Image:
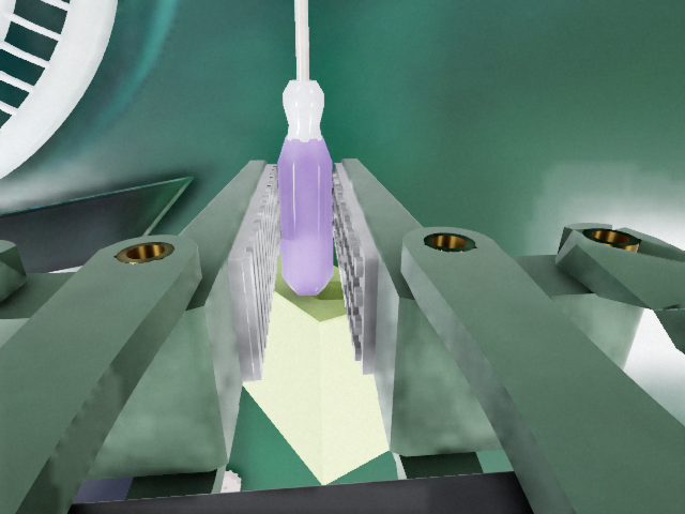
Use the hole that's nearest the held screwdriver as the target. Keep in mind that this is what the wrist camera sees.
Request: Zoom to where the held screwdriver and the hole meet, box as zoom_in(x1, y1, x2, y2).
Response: zoom_in(170, 130, 400, 360)
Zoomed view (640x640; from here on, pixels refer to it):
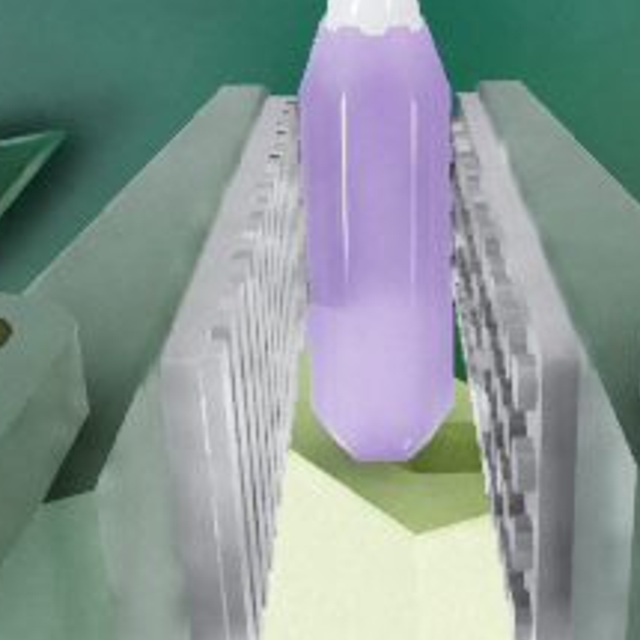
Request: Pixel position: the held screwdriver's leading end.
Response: (383, 439)
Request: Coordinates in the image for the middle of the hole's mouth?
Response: (450, 446)
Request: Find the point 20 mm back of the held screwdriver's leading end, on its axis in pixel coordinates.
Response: (379, 281)
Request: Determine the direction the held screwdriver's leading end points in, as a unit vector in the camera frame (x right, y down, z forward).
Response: [-0.02, 0.90, 0.44]
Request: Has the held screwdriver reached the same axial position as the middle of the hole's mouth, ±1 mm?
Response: Yes
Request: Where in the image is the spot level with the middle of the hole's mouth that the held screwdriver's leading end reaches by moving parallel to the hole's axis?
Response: (383, 446)
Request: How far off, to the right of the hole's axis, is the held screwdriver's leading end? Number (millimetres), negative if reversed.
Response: -8
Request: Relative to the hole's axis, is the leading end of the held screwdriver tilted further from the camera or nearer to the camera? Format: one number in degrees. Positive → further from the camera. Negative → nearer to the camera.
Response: 9
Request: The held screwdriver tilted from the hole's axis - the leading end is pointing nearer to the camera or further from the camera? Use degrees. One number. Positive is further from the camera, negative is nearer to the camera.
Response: 9
